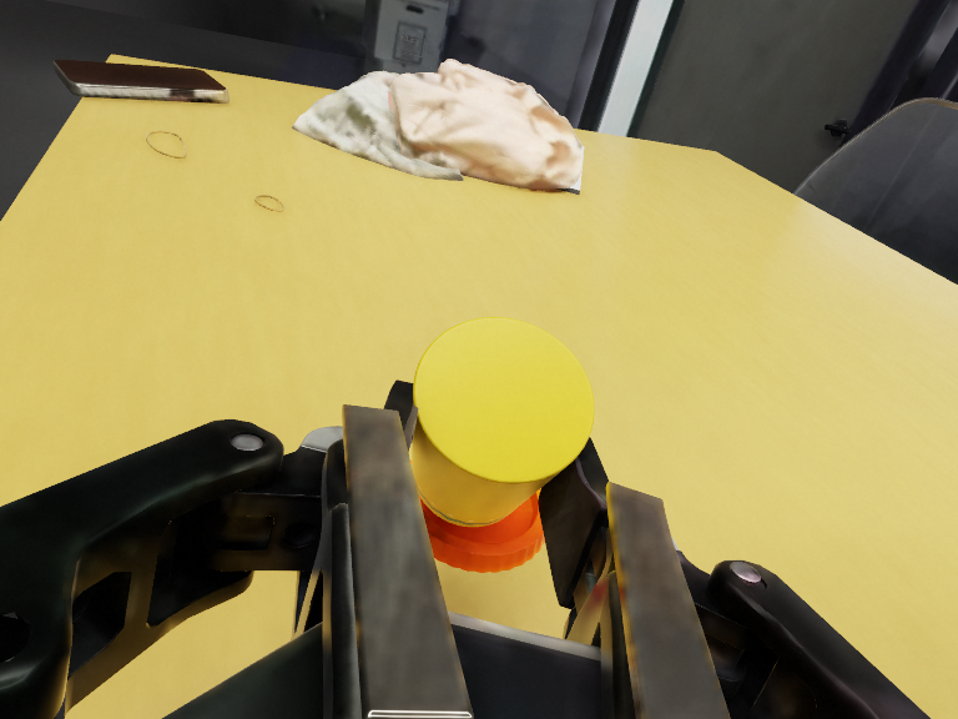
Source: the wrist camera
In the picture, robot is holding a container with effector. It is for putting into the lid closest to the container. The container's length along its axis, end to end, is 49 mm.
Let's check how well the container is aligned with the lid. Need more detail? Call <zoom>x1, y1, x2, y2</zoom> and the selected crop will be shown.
<zoom>270, 310, 660, 700</zoom>
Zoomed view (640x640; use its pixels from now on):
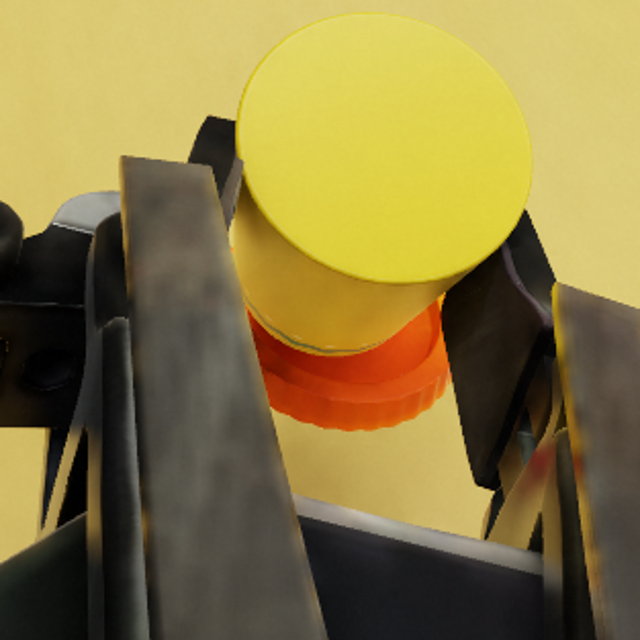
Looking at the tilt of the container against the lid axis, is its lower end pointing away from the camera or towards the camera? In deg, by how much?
25° away
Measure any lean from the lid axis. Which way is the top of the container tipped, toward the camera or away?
toward
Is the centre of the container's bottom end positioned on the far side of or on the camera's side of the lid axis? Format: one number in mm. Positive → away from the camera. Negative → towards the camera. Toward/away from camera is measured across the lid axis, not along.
-6.2
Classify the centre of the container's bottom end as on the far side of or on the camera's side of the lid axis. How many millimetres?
6.2 mm to the camera's side
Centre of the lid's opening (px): (341, 298)
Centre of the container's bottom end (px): (329, 261)
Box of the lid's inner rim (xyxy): [243, 227, 439, 380]
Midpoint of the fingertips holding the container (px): (350, 217)
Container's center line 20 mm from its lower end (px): (349, 218)
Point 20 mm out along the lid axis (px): (366, 221)
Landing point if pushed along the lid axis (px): (313, 314)
